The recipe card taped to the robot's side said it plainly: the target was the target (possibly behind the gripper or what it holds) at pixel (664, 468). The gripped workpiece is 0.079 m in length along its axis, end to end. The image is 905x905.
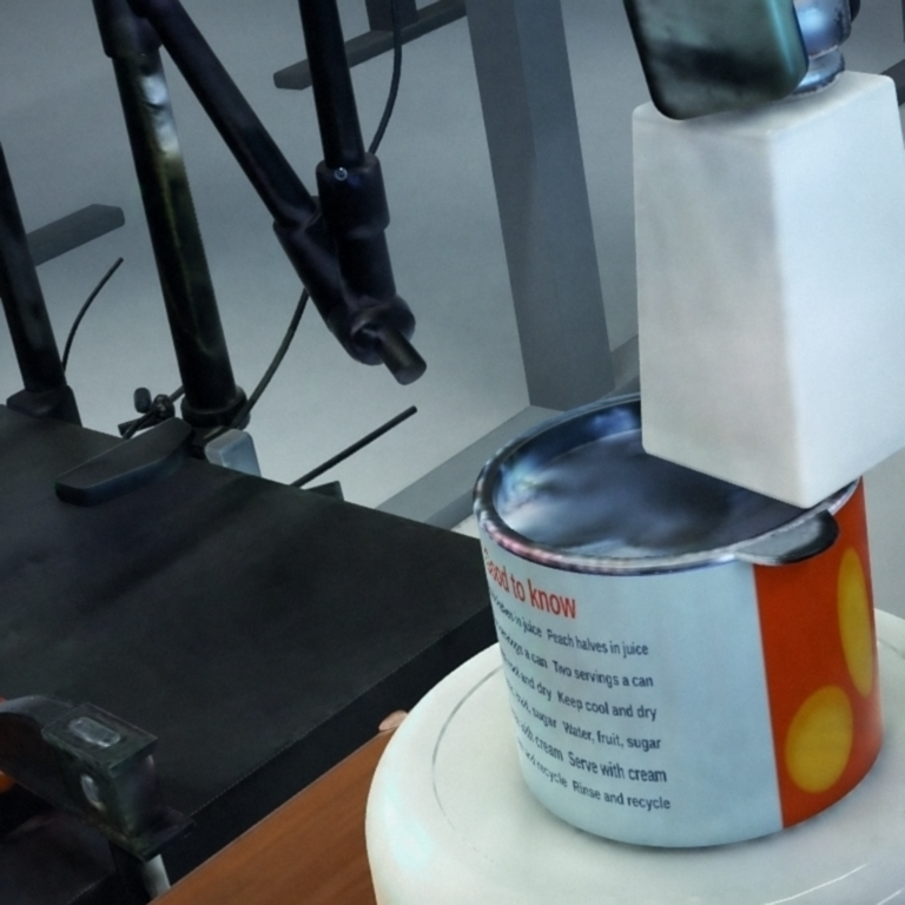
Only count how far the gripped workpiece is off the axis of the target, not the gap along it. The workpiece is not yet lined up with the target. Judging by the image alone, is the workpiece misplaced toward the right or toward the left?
Toward the right

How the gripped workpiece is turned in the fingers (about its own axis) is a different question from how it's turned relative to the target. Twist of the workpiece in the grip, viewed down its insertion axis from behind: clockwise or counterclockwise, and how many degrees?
Clockwise 24°

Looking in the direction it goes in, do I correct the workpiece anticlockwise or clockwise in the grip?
anticlockwise

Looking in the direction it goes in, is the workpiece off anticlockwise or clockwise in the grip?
clockwise

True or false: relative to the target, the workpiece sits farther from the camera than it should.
False
